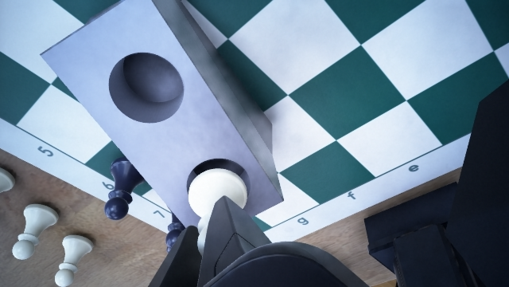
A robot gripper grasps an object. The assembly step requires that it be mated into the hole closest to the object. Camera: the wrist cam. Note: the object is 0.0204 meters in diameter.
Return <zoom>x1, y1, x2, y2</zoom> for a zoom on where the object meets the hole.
<zoom>170, 120, 290, 240</zoom>
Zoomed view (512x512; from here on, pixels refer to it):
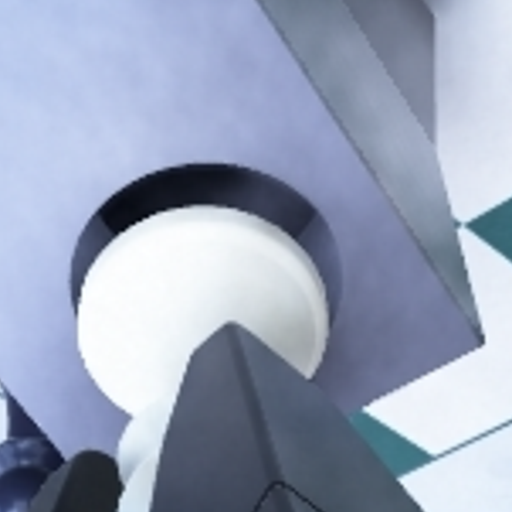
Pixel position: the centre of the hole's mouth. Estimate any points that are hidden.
(207, 283)
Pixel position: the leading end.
(203, 308)
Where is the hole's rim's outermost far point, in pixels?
(206, 395)
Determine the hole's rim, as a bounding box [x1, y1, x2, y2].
[70, 163, 343, 395]
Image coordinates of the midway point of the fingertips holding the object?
(191, 446)
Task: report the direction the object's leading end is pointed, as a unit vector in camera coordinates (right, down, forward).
[-0.08, -0.44, 0.90]
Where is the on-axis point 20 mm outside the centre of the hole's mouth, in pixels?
(206, 434)
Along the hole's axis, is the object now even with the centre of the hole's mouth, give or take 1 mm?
yes
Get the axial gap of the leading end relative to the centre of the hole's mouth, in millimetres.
0.1
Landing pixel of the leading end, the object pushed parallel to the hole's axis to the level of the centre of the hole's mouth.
(203, 307)
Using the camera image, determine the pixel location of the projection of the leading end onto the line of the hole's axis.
(207, 284)
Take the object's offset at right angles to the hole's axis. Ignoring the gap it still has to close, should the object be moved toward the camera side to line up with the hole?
Yes
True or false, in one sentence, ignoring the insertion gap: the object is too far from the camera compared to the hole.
True, it is too far from the camera.
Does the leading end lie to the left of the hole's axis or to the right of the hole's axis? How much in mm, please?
0.3 mm left
